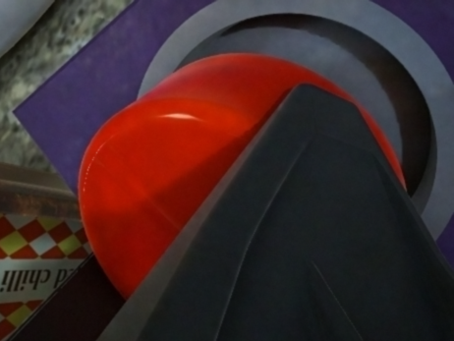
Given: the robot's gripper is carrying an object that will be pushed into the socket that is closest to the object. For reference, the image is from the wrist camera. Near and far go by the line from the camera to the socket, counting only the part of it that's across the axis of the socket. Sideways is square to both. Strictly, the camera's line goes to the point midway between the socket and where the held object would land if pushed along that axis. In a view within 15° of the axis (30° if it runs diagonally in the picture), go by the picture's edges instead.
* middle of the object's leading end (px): (255, 193)
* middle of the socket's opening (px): (281, 162)
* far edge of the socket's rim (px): (225, 261)
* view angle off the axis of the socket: 22.9 deg
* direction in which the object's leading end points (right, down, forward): [0.47, -0.50, 0.73]
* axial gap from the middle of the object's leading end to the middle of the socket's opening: 6.6 mm
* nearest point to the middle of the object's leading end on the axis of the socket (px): (275, 173)
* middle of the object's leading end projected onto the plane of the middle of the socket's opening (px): (262, 181)
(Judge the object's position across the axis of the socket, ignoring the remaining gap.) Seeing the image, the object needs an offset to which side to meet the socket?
The right
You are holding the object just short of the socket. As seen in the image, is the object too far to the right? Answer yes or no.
No
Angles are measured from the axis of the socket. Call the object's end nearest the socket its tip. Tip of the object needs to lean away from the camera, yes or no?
Yes
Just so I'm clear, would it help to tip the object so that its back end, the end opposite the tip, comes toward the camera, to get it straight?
Yes
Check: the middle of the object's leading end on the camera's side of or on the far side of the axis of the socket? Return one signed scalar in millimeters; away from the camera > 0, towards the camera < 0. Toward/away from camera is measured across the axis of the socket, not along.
5.9
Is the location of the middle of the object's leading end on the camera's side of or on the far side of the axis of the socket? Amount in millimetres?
5.9 mm to the far side
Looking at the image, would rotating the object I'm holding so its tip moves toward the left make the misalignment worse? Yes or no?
No
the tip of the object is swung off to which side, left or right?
right
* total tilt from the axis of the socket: 12.6 deg
